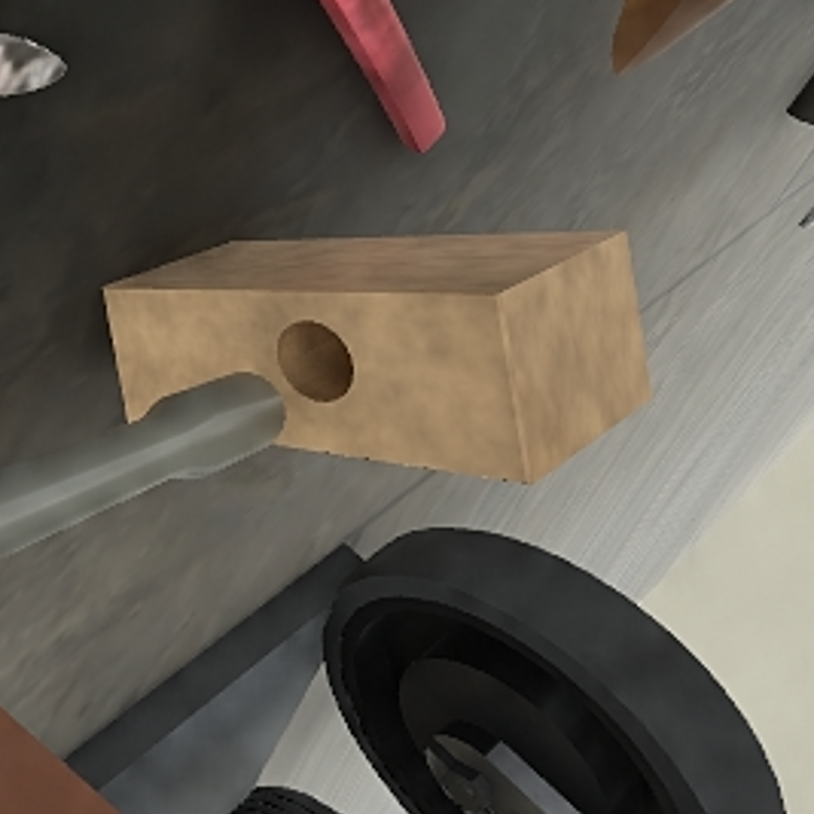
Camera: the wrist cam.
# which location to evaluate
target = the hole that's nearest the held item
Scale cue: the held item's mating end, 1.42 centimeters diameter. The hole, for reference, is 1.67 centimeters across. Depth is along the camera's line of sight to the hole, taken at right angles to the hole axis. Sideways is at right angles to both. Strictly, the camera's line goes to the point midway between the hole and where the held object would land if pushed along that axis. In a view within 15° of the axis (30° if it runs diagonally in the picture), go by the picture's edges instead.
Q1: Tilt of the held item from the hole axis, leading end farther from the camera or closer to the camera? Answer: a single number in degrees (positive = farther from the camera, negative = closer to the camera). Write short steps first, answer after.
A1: If it were straight, the held item would be seen about 42° from end-on
It's seen about 24° from end-on
Its rear end leans 42 - 24 = 18° closer to the camera, so its leading end points farther from the camera
Answer: 18
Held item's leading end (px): (246, 410)
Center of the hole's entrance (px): (314, 361)
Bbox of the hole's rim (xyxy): [276, 320, 353, 402]
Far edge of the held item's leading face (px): (214, 425)
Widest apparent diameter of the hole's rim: 89 px
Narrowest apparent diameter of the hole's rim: 67 px
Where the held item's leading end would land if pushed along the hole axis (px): (319, 374)
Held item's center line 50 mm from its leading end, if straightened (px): (55, 504)
